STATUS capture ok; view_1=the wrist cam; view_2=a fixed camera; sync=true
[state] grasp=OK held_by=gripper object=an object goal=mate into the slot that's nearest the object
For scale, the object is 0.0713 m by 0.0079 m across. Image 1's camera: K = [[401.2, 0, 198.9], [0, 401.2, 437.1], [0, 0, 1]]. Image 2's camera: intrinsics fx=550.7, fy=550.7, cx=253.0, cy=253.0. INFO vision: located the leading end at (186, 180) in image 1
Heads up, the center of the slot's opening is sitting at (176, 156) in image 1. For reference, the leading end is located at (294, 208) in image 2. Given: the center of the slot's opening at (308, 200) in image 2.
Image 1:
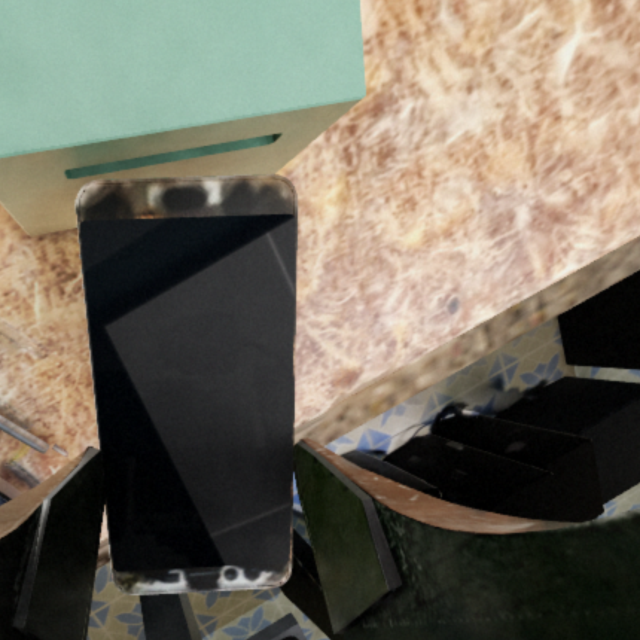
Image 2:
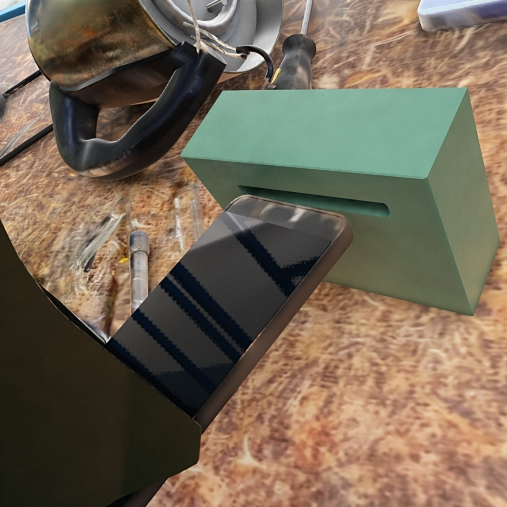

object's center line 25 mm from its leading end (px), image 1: (189, 263)
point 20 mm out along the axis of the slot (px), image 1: (189, 223)
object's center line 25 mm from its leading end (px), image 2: (255, 254)
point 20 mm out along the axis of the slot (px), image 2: (286, 239)
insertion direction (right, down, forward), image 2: [0.46, -0.82, 0.35]
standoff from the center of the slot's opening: 8.6 mm
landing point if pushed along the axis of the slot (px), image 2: (303, 191)
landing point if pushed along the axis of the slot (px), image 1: (180, 149)
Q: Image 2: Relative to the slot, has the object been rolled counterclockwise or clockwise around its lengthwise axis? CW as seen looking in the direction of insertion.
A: counterclockwise
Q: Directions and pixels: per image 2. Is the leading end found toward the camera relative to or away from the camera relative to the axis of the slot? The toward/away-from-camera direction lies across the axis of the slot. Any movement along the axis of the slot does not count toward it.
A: toward
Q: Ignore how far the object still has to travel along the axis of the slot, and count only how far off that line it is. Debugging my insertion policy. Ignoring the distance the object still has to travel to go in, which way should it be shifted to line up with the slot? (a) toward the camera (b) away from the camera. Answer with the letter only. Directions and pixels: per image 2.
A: b
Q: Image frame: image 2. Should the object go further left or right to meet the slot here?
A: right
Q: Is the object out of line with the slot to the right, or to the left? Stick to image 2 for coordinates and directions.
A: left
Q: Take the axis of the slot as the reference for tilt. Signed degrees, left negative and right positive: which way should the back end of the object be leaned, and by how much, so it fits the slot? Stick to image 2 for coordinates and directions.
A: +11°
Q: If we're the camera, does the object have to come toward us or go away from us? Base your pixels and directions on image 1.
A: away from us
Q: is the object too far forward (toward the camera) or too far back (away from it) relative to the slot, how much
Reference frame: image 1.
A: too far forward, 5.3 mm
